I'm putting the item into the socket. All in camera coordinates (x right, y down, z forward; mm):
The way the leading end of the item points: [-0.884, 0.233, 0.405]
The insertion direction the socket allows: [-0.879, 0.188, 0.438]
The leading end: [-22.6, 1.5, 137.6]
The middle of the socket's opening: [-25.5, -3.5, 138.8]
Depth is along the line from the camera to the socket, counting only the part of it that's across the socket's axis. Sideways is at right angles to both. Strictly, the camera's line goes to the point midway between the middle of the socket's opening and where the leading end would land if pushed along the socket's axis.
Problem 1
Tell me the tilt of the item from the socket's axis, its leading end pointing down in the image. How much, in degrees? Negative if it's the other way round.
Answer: +2
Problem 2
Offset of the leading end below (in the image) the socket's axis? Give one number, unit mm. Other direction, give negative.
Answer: +5.4
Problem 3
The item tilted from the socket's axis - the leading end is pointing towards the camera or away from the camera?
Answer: Towards
